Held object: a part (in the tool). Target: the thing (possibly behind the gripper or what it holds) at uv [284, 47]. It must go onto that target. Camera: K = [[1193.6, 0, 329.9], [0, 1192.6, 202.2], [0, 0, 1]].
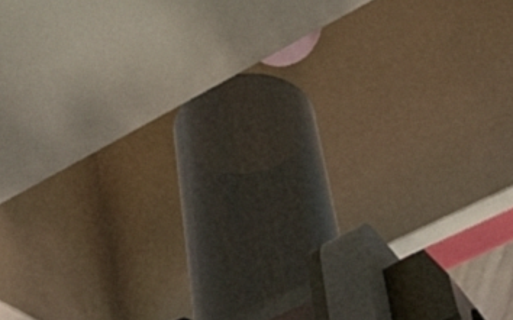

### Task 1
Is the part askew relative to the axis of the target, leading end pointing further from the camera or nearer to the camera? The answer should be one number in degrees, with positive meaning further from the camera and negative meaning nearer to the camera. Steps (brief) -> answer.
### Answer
If it were straight, the part would be seen about 52° from end-on
It's seen about 45° from end-on
Its rear end leans 52 - 45 = 7° nearer to the camera, so its leading end points further from the camera
Final answer: 7

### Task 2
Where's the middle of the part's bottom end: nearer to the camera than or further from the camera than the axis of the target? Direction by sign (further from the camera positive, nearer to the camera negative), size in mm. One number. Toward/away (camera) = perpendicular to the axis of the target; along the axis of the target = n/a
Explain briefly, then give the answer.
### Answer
Leading end at [244, 126], target at [284, 47]
Gap along the axis ≈ 13.7 mm
Pushed straight on, it lands at [228, 49]
Its miss has a component of 10.4 px nearer to the camera
Scale that way ≈ 4.88 px/mm
Offset = 10.4 / 4.88 = 2.1 mm
Final answer: -2.1

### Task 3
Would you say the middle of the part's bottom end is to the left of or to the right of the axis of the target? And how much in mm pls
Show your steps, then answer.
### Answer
Leading end at [244, 126], target at [284, 47]
Gap along the axis ≈ 13.7 mm
Pushed straight on, it lands at [228, 49]
Its miss has a component of 55.0 px to the left
Scale that way ≈ 7.24 px/mm
Offset = 55.0 / 7.24 = 7.6 mm
Final answer: Left, 7.6 mm

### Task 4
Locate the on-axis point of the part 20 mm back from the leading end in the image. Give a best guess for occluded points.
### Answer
[263, 242]

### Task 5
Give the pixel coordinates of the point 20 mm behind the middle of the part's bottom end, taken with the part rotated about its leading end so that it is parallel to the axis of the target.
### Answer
[271, 252]

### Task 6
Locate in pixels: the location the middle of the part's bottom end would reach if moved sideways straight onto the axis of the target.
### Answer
[303, 123]
